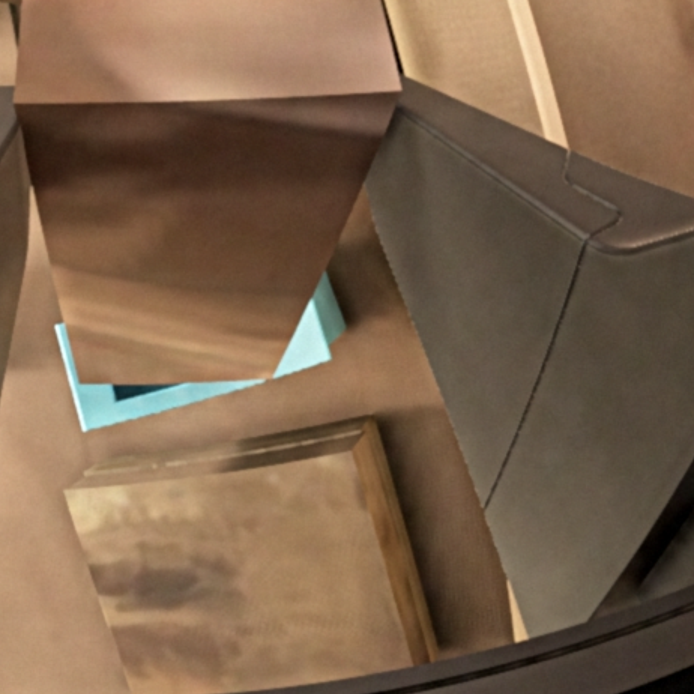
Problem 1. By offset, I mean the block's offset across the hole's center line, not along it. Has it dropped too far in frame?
No
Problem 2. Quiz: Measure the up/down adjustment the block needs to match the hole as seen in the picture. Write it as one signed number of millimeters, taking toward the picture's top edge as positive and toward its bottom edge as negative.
-1 mm
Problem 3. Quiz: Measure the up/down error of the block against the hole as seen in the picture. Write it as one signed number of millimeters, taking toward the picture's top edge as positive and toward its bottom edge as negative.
+1 mm
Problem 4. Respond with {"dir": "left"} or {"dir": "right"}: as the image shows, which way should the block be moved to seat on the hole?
{"dir": "right"}
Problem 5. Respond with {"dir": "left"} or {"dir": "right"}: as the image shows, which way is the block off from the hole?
{"dir": "left"}
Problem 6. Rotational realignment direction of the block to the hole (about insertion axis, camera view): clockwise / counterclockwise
counterclockwise
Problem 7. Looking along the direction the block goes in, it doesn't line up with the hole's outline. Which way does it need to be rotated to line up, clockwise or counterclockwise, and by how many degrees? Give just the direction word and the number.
counterclockwise 15
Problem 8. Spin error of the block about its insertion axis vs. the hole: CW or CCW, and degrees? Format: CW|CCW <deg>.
CW 15
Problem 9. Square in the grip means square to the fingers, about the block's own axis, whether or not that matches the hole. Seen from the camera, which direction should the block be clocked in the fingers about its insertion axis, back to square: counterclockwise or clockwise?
counterclockwise
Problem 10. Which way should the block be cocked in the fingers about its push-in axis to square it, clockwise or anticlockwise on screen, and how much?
anticlockwise, 2°
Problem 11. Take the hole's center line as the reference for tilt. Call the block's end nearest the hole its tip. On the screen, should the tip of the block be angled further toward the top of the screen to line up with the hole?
Yes
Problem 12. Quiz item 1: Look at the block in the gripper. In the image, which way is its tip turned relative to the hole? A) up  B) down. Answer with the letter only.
B
